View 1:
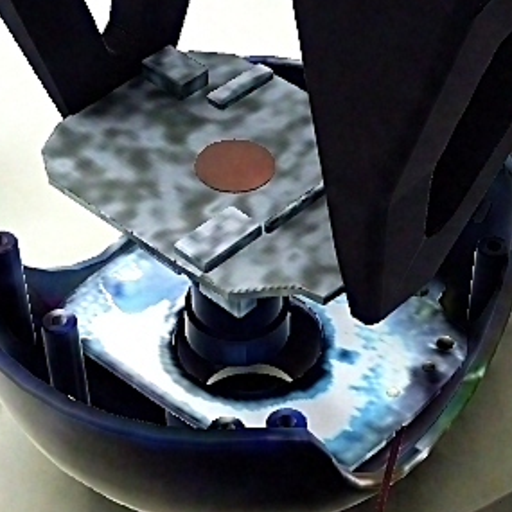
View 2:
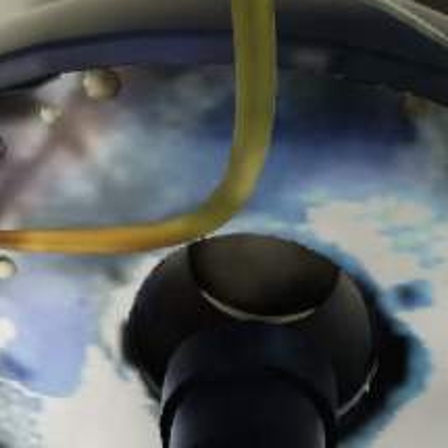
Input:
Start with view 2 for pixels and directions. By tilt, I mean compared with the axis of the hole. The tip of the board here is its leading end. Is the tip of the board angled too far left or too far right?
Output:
Too far left
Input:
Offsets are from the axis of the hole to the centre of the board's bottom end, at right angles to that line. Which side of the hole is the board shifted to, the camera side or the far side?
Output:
The far side, 2.5 mm.
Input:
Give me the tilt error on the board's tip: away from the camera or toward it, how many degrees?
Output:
Toward the camera, 2.0°
